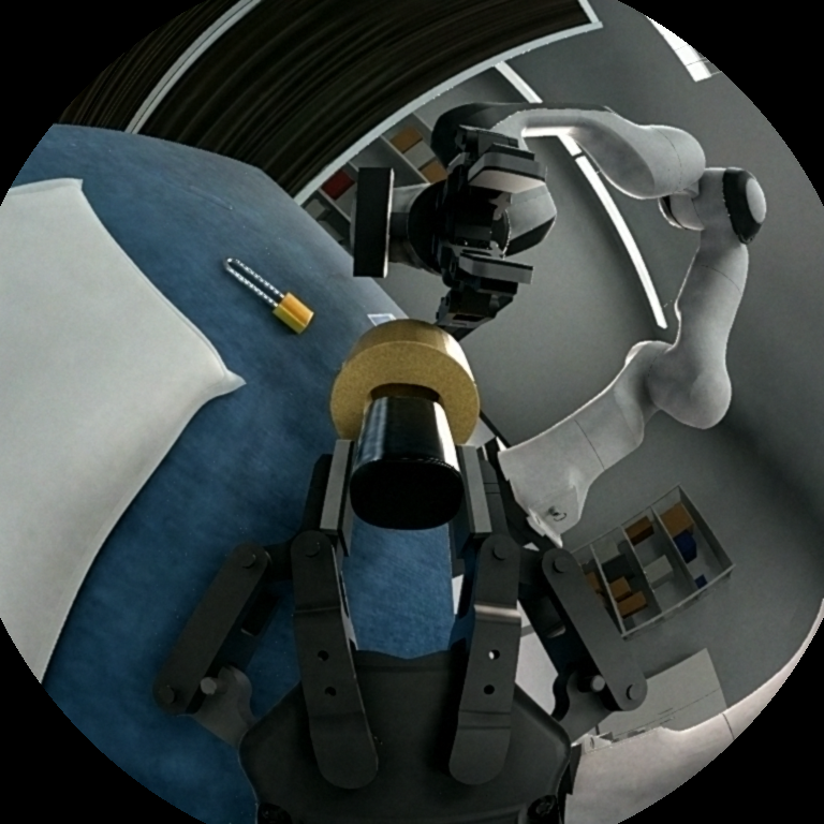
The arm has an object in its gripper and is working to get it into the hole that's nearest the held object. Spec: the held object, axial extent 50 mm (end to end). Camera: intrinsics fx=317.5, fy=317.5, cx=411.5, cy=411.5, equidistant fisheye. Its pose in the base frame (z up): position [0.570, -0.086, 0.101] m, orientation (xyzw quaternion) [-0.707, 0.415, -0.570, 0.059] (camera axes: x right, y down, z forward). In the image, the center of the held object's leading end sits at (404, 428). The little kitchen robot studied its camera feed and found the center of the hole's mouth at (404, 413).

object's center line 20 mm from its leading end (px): (405, 451)
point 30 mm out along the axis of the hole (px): (402, 451)
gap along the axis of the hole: 13.3 mm
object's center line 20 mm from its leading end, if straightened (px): (403, 455)
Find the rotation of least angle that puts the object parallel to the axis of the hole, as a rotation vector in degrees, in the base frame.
[0, -6, 3]
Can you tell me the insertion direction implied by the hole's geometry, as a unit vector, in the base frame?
[1.00, 0.00, 0.00]
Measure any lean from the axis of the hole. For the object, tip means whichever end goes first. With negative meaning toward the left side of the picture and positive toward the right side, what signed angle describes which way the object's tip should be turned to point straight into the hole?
+2.1°
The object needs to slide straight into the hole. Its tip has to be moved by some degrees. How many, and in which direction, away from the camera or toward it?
6.8 degrees, toward the camera.
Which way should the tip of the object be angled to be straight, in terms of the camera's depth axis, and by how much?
Toward the camera, 6.8°
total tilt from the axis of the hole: 7.1°
